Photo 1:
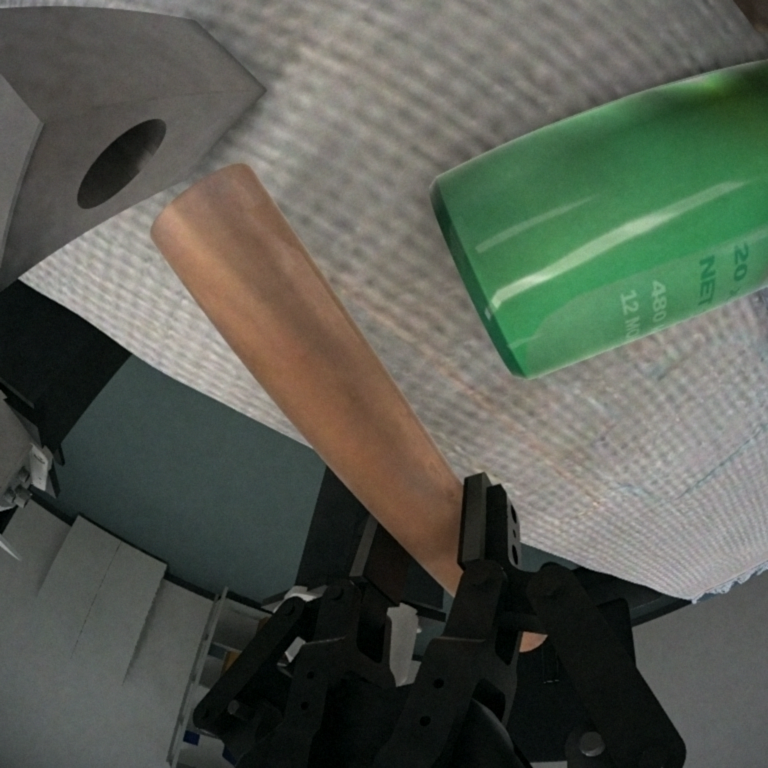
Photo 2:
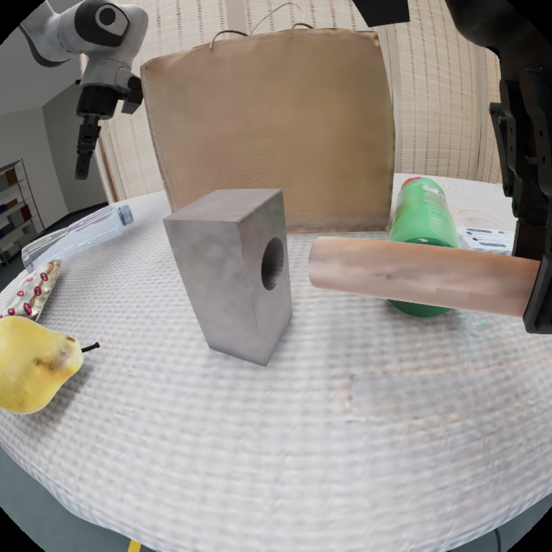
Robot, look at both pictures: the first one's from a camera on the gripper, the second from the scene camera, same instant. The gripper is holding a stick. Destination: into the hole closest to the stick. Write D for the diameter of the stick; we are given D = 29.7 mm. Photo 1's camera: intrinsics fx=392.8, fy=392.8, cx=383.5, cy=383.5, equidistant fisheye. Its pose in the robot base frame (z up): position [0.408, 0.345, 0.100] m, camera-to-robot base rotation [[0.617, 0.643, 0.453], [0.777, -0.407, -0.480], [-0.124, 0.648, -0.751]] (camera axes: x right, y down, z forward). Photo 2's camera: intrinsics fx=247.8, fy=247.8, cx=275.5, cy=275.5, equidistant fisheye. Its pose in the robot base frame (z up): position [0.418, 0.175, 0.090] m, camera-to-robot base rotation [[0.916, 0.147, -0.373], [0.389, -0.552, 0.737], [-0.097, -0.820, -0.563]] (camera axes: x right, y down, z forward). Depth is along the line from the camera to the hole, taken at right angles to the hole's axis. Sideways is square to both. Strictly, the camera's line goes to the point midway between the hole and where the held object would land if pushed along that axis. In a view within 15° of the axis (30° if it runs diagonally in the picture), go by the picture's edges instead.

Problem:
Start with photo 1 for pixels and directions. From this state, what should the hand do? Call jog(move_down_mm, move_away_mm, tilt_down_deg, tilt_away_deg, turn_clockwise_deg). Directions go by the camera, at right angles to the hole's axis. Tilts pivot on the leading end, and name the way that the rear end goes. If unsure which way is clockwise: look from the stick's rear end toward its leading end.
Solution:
jog(7.8, 4.9, -9, 1, 0)
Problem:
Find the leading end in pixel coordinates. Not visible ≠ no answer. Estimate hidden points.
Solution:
(196,197)
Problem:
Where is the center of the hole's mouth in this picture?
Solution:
(122,164)
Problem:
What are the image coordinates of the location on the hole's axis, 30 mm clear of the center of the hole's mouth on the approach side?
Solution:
(194,240)
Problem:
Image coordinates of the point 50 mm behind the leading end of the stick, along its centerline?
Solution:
(309,355)
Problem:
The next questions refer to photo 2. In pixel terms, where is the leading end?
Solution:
(317,261)
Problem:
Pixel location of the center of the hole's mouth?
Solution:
(273,263)
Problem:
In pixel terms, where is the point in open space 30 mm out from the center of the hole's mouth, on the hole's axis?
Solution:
(325,271)
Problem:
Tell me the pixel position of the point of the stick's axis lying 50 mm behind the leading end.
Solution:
(407,272)
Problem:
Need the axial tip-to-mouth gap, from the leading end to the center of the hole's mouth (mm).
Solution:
23.1 mm
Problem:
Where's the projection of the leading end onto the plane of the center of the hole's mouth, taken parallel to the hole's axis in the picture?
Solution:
(279,256)
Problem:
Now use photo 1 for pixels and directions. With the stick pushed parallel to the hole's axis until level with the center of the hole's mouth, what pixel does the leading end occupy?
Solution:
(139,137)
